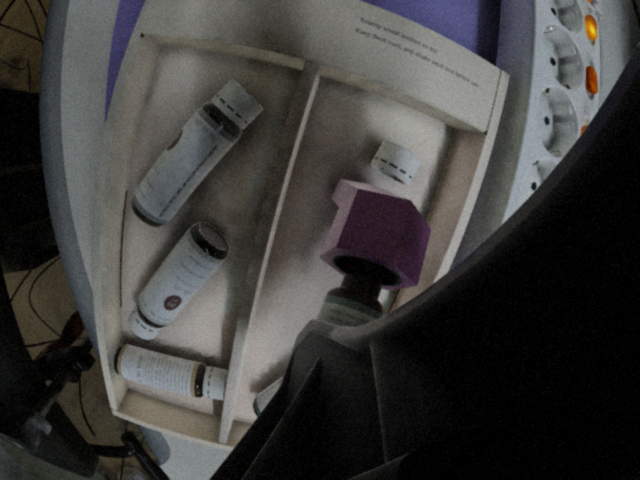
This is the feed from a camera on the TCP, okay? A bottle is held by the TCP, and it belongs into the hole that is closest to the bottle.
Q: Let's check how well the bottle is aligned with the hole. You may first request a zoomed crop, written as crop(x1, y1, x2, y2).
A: crop(320, 230, 430, 340)
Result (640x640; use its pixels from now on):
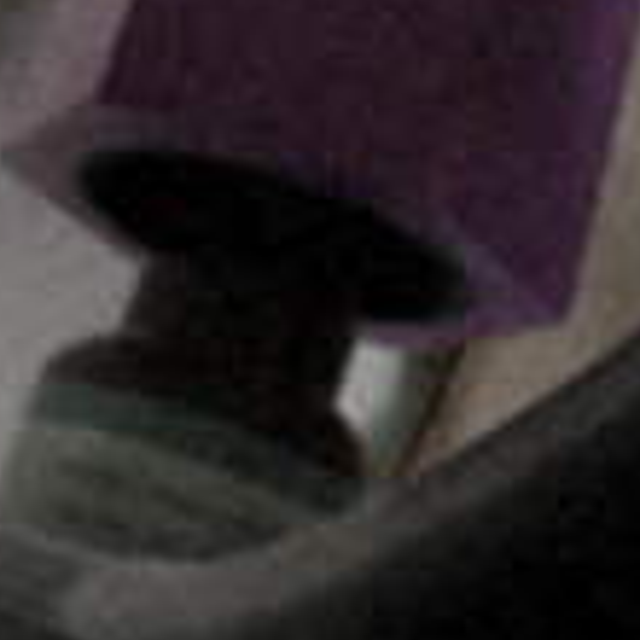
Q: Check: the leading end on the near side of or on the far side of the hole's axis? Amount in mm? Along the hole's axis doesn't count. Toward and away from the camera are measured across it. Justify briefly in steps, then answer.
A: Leading end at [248, 304], hole at [272, 244]
Gap along the axis ≈ 2.9 mm
Pushed straight in, it lands at [261, 266]
Its miss has a component of 24.7 px to the far side
Scale that way ≈ 4.3 px/mm
Offset = 24.7 / 4.3 = 5.7 mm
=> 5.7 mm to the far side
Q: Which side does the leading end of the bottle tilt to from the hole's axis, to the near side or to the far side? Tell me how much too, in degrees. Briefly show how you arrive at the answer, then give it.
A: If it were straight, the bottle would be seen about 75° from end-on
It's seen about 75° from end-on
Its tail end leans 75 - 75 = 0°
=> 0 degrees
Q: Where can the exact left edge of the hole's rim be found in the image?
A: [91, 183]
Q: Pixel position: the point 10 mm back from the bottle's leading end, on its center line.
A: [199, 438]
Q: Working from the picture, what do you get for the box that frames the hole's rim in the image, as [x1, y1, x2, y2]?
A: [91, 156, 457, 319]
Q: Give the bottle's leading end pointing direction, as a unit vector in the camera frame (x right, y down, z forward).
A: [0.36, -0.87, 0.34]
